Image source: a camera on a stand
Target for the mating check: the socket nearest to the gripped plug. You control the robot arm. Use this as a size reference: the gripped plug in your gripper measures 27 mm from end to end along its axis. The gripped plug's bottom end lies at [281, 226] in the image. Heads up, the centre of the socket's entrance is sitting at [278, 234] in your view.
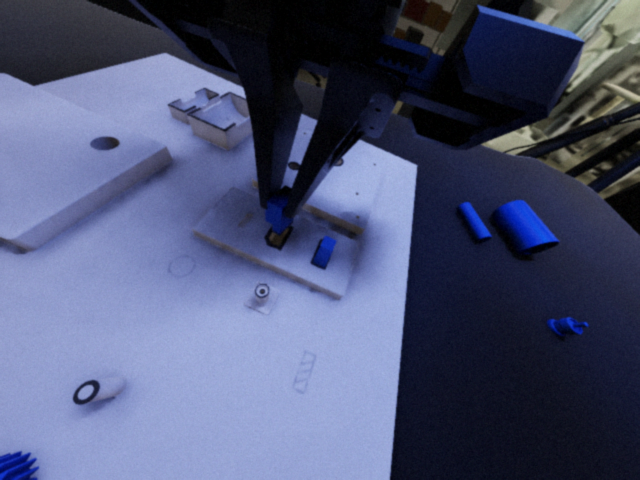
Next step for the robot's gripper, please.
Tilt the gripped plug's back end 10 degrees toward the viewer, pivoting on its leading end. Shift the gripped plug 1.6 mm to the left. Then slide it straight in.
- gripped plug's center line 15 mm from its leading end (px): [282, 210]
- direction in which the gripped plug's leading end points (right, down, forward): [-0.20, 0.65, 0.73]
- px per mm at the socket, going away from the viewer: 1.1
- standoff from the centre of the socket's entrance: 10.5 mm
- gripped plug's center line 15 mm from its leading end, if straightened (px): [283, 213]
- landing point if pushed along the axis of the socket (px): [280, 234]
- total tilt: 10 degrees
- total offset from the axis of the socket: 1.6 mm
